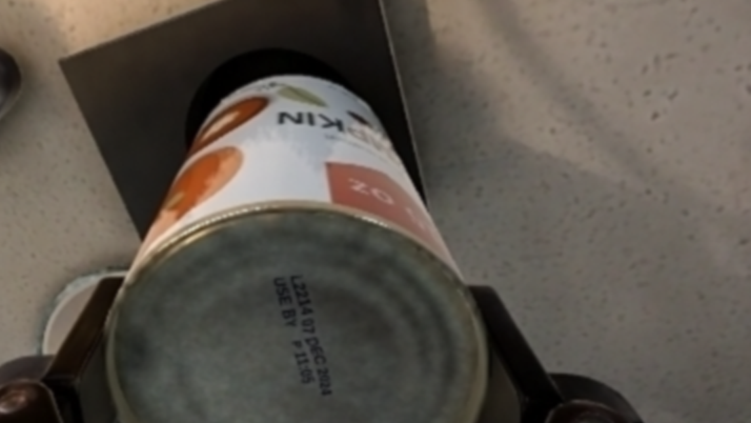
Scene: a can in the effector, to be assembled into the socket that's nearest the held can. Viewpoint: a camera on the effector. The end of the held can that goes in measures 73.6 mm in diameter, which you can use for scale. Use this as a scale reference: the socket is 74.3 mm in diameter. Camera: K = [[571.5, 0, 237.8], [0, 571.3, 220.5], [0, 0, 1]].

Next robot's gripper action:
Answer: Tilt the can's back end 6 deg left and 5 deg away from the camera, pivoting on its leading end. Shift the can 9.7 mm left and 1.0 mm towards the camera. Then guide it straight in.
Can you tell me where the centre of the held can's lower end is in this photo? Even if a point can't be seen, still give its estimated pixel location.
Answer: (290, 175)
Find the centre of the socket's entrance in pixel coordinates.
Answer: (274, 144)
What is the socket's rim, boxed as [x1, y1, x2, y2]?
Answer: [185, 48, 370, 226]
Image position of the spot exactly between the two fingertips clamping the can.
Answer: (290, 297)
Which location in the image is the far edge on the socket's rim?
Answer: (246, 219)
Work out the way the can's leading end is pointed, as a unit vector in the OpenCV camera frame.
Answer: [0.08, -0.43, 0.90]
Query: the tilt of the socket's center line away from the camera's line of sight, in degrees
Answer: 22 deg
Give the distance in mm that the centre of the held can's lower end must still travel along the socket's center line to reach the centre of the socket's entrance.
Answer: 20.5 mm
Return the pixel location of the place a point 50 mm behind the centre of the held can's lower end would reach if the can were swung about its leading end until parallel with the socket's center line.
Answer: (267, 242)
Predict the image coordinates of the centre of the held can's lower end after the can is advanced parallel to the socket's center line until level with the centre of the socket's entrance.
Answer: (296, 155)
